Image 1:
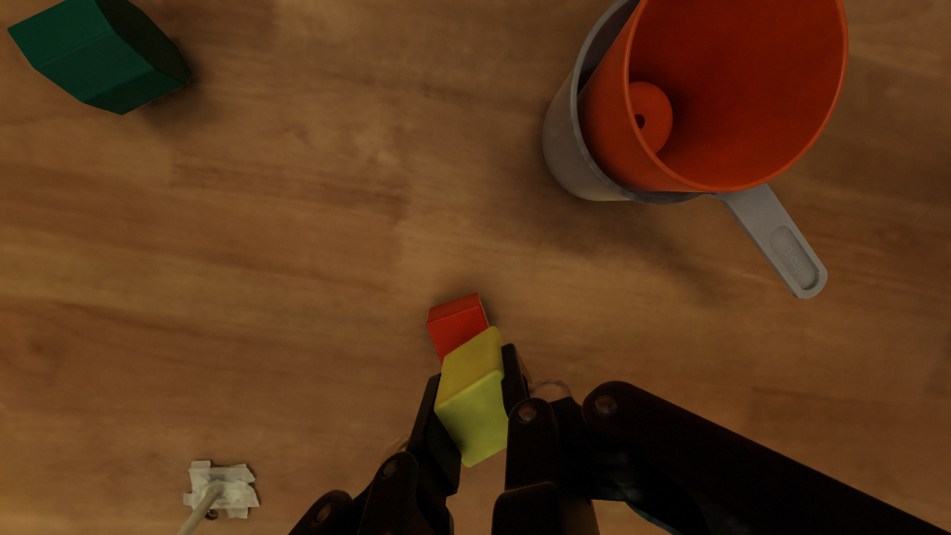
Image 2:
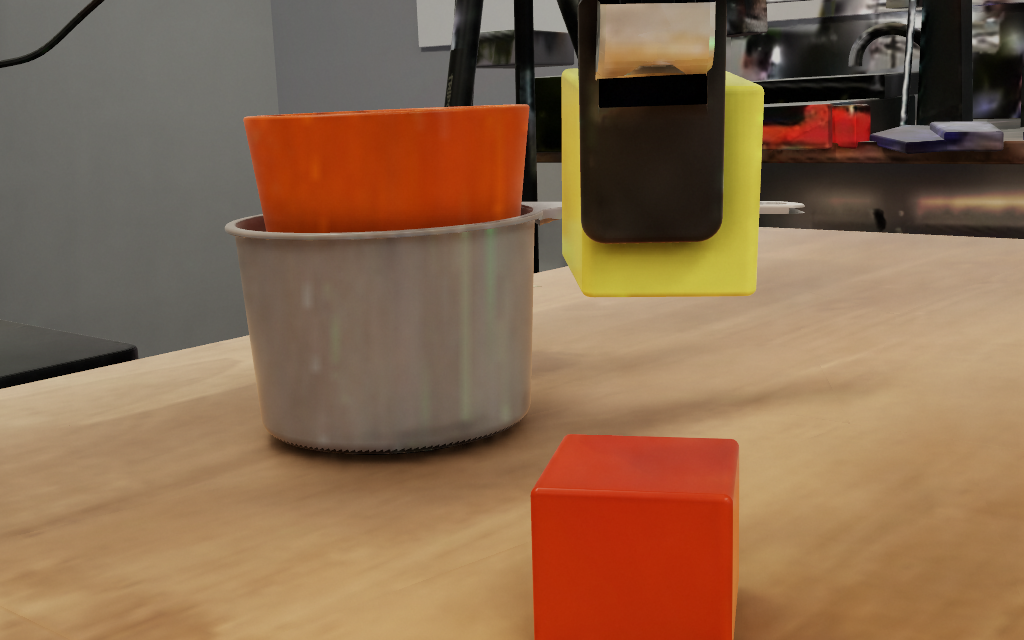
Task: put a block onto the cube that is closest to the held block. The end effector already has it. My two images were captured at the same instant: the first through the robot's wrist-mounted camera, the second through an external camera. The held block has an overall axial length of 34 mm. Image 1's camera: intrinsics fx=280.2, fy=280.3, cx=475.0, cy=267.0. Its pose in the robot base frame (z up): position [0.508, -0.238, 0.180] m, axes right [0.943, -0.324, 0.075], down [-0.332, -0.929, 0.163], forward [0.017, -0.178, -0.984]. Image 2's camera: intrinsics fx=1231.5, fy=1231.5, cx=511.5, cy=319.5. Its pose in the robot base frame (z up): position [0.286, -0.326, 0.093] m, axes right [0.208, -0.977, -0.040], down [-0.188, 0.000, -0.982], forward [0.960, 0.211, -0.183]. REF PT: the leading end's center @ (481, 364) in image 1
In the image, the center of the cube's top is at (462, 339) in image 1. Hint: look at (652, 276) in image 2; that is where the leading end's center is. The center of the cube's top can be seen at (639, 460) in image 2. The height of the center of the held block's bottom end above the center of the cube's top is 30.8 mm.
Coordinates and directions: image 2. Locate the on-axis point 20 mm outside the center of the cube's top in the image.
(637, 347)
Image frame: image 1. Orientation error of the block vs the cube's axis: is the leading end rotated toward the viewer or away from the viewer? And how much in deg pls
4.2° toward
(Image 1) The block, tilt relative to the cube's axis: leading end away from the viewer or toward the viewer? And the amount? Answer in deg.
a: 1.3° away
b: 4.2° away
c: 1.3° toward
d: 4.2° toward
d
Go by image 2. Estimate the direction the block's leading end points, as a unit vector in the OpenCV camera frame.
[0.01, 0.95, 0.30]
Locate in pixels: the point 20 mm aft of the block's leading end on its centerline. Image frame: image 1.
(482, 394)
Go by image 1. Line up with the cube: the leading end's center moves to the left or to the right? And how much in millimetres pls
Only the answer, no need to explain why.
8 mm left
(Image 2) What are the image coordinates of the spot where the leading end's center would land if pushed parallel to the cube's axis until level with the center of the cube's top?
(656, 447)
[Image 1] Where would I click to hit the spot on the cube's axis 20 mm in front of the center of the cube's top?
(463, 356)
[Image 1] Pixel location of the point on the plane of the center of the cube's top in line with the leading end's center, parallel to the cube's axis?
(476, 337)
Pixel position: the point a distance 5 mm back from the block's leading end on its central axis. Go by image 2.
(653, 248)
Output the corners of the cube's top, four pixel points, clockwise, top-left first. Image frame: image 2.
(562, 432), (738, 436), (732, 494), (528, 488)
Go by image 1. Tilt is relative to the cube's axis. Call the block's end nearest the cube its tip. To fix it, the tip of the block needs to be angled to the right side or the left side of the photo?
It needs to be angled to the left side.
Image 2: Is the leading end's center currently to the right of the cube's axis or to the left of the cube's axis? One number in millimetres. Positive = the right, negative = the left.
3
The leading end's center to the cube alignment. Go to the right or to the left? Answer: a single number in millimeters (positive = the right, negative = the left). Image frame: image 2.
-3
